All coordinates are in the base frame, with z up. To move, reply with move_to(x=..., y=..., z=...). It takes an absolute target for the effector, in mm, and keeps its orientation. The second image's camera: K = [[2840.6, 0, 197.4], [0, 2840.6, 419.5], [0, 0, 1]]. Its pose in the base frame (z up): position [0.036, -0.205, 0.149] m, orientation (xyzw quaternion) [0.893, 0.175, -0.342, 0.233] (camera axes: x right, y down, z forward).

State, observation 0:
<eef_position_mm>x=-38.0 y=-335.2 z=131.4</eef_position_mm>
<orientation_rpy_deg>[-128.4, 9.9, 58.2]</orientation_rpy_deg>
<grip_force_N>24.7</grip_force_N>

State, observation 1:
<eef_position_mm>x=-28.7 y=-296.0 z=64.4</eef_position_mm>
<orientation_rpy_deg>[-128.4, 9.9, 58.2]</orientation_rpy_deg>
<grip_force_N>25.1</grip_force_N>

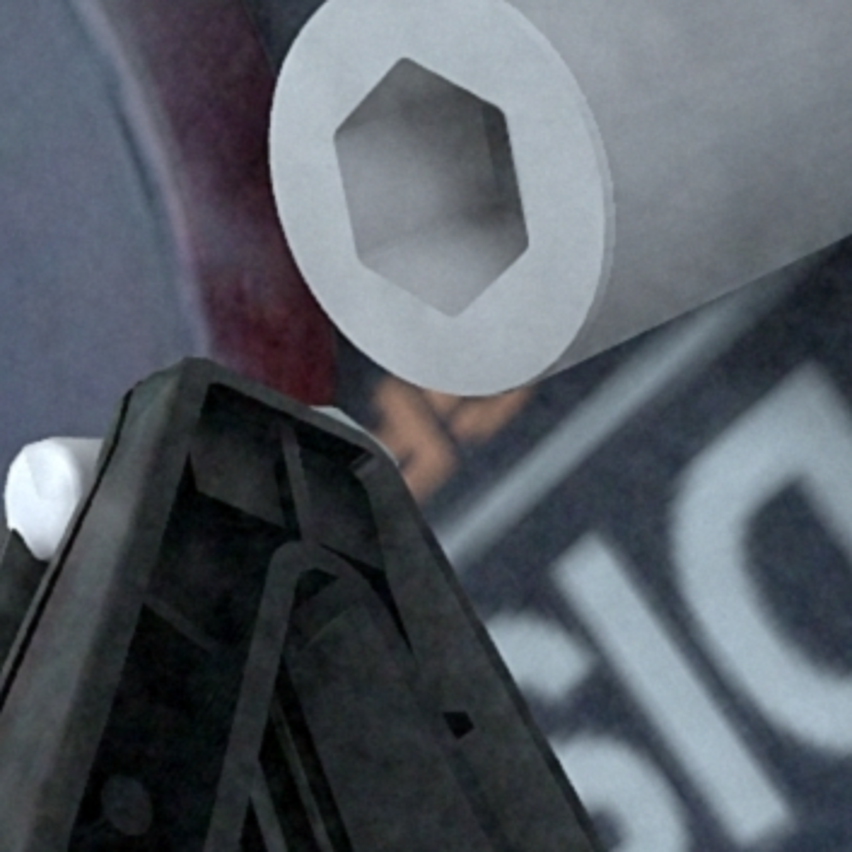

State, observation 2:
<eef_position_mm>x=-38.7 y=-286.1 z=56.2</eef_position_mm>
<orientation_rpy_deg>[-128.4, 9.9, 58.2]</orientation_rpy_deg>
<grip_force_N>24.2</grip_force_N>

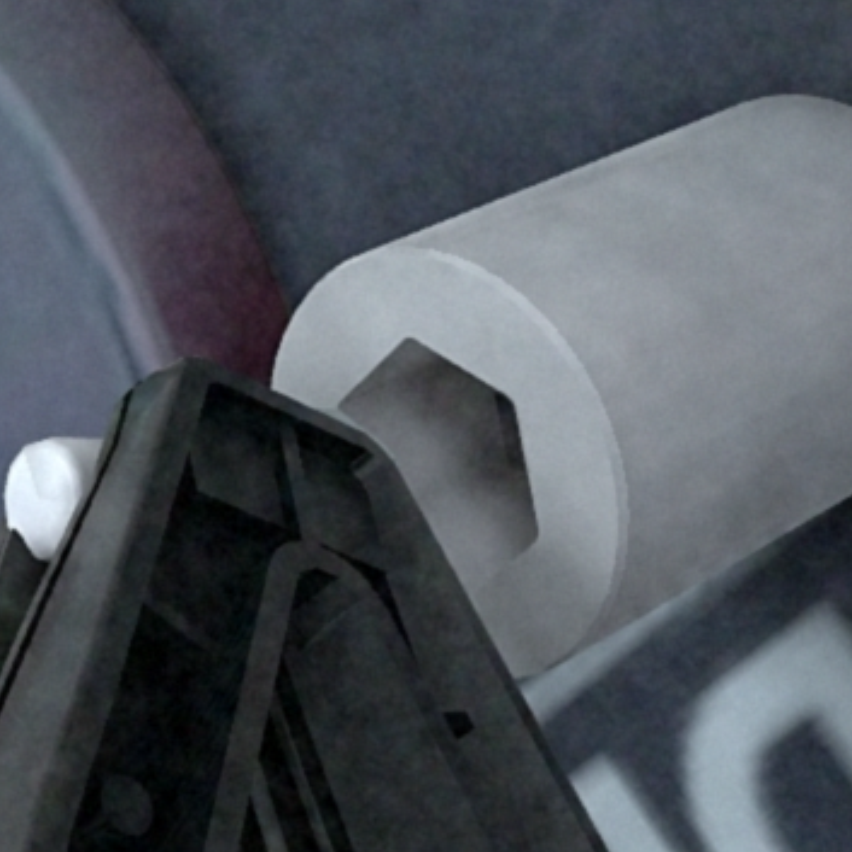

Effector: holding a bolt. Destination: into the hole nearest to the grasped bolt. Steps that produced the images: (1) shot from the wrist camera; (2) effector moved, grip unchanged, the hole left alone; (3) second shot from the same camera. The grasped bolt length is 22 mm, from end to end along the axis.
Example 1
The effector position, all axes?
x=-38.7 y=-286.1 z=56.2
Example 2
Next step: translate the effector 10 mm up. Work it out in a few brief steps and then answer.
Now at x=-38.7 y=-286.1 z=56.2
Move by x=0.0 y=0.0 z=10.0
x: -38.7 + 0.0 = -38.7
y: -286.1 + 0.0 = -286.1
z: 56.2 + 10.0 = 66.2
Answer: move_to(x=-38.7, y=-286.1, z=66.2)
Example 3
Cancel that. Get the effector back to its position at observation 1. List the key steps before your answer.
Now at x=-38.7 y=-286.1 z=56.2
Move by x=10.0 y=-9.9 z=8.2
x: -38.7 + 10.0 = -28.7
y: -286.1 - 9.9 = -296.0
z: 56.2 + 8.2 = 64.4
Answer: move_to(x=-28.7, y=-296.0, z=64.4)
